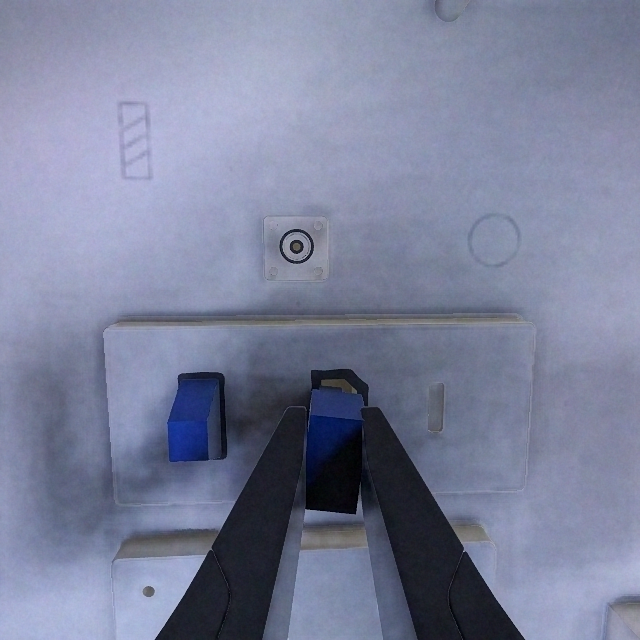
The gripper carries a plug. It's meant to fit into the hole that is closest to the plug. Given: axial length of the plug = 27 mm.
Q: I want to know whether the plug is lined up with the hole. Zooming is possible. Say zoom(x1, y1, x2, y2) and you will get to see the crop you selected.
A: zoom(270, 370, 410, 510)
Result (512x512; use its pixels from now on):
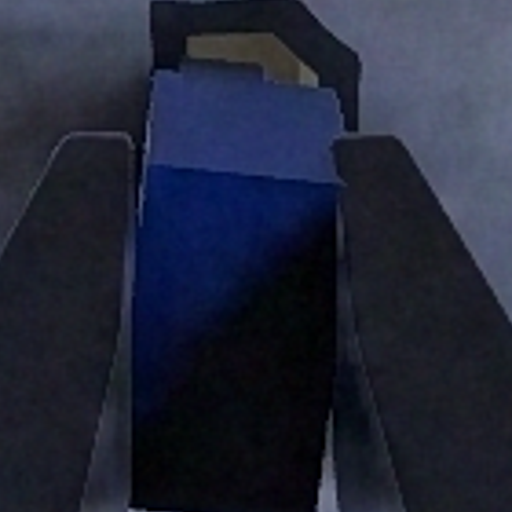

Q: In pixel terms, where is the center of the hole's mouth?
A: [250, 156]

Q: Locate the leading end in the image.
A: [222, 170]

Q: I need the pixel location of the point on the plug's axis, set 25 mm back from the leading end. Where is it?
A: [231, 335]

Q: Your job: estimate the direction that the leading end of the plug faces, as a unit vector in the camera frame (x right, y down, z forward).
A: [0.01, -0.16, 0.99]

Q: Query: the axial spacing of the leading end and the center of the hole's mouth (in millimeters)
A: 3 mm

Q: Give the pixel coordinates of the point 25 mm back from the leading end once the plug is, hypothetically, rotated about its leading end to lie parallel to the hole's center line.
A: [262, 321]

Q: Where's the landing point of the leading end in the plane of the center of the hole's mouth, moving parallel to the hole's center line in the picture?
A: [219, 157]

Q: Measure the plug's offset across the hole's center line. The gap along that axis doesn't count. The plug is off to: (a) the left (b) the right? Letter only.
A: a

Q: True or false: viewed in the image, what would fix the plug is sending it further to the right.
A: True

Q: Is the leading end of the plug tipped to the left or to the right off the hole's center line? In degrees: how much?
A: Right, 4.5 degrees

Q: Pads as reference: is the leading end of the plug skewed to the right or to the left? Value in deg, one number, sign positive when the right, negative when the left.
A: -0.2
